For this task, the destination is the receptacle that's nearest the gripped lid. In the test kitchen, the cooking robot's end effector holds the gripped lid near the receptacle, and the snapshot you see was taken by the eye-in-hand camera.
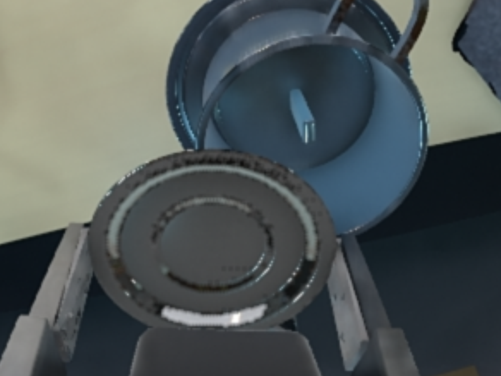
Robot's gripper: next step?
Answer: Shift the gripped lid 35 mm to the right and 22 mm nearer to the camera. Then slide it straight in.
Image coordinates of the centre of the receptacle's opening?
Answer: [316, 153]
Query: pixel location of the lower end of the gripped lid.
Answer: [212, 245]
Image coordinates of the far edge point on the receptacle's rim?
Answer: [322, 239]
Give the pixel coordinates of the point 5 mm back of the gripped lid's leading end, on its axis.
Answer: [212, 255]
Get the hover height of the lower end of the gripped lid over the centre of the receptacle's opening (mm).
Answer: 7
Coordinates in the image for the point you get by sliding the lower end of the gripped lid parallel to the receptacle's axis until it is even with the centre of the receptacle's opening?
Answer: [212, 230]
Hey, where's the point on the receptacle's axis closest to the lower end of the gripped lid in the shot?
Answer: [321, 165]
